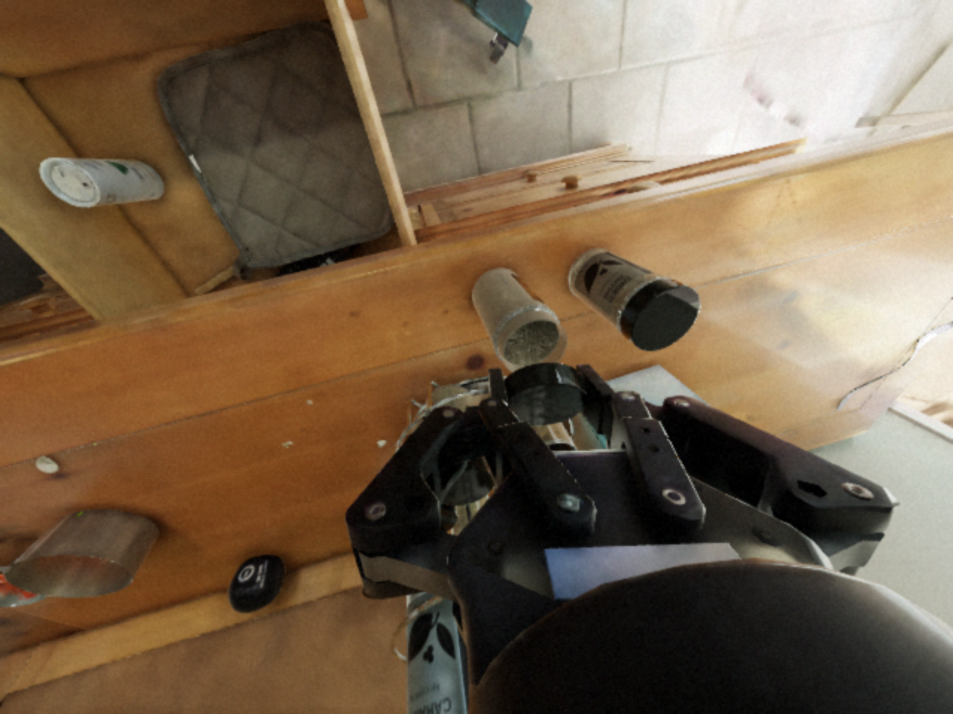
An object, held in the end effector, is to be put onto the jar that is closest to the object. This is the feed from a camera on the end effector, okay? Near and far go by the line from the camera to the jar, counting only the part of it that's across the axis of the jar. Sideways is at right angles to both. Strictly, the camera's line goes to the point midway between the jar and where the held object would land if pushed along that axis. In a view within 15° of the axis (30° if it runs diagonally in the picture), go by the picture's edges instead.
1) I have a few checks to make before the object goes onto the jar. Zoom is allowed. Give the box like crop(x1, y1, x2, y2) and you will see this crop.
crop(410, 290, 590, 470)
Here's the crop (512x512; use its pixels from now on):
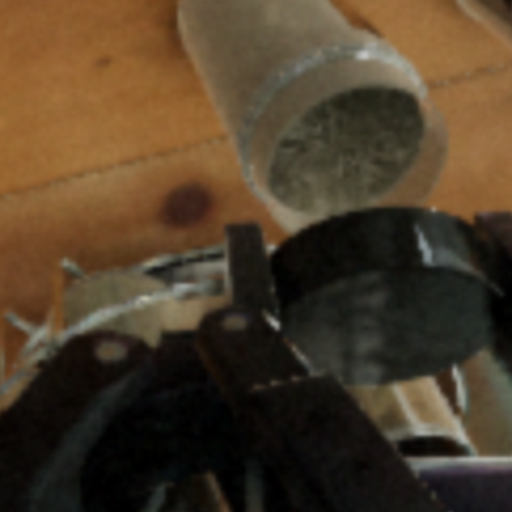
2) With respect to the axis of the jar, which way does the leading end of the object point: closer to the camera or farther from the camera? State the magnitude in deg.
10° closer
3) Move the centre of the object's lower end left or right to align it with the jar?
right
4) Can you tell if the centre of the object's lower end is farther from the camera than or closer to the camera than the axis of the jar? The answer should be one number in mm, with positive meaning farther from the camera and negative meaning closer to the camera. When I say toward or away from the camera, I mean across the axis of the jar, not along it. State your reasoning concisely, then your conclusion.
Leading end at x=372, y=275, jar at x=357, y=168
Gap along the axis ≈ 20.7 mm
Pushed straight on, it lands at x=336, y=214
Its miss has a component of 28.1 px farther from the camera
Scale that way ≈ 3.67 px/mm
Offset = 28.1 / 3.67 = 7.7 mm
So: 7.7
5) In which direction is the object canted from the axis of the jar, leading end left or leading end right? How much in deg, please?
17° right
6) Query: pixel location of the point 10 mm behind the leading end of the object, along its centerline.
x=381, y=321
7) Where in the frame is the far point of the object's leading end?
x=411, y=324
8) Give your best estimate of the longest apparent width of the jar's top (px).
199
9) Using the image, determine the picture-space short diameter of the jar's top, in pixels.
151
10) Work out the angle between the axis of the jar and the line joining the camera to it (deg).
39
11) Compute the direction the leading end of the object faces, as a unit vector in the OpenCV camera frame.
[-0.02, -0.78, 0.63]
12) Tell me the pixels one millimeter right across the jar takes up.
5.0
